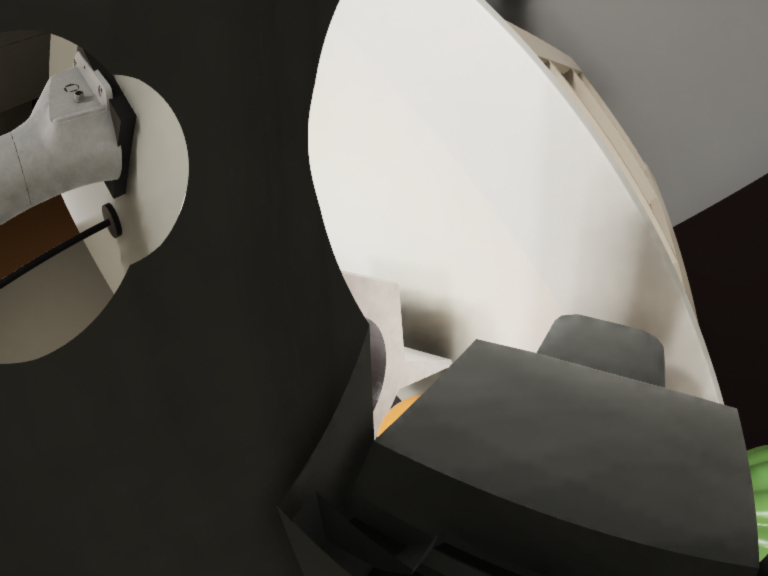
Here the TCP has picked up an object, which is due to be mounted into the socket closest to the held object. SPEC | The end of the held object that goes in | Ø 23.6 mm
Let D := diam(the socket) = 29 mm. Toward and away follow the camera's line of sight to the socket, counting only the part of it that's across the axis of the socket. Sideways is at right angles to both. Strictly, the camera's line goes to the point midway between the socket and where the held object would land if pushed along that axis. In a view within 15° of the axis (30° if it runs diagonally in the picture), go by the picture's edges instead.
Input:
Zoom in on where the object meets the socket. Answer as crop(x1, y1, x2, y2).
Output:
crop(190, 260, 460, 530)
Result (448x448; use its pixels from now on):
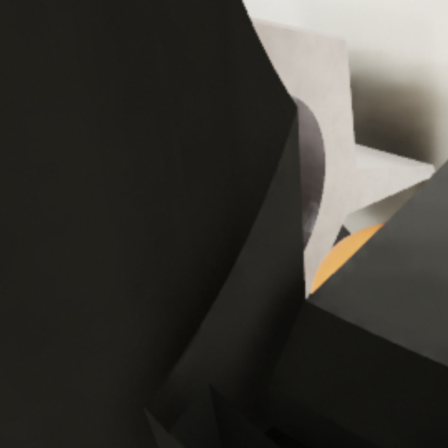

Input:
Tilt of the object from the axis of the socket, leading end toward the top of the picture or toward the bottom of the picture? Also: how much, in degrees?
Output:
0°

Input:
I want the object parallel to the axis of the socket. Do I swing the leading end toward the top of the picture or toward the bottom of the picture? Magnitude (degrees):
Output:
0°

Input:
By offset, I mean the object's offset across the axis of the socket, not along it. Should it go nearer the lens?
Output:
Yes

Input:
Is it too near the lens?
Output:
No

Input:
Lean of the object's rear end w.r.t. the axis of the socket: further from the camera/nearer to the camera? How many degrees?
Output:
further, 1°

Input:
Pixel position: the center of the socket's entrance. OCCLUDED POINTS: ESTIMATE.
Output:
[258, 213]

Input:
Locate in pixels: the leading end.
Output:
[322, 275]

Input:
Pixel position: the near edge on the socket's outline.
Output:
[187, 179]

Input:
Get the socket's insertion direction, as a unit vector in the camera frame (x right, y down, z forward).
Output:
[-0.84, -0.17, 0.52]

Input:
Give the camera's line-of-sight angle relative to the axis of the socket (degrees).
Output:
58°

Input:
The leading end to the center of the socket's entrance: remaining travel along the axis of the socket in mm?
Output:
4.7 mm

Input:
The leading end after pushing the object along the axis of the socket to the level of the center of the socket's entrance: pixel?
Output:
[292, 262]
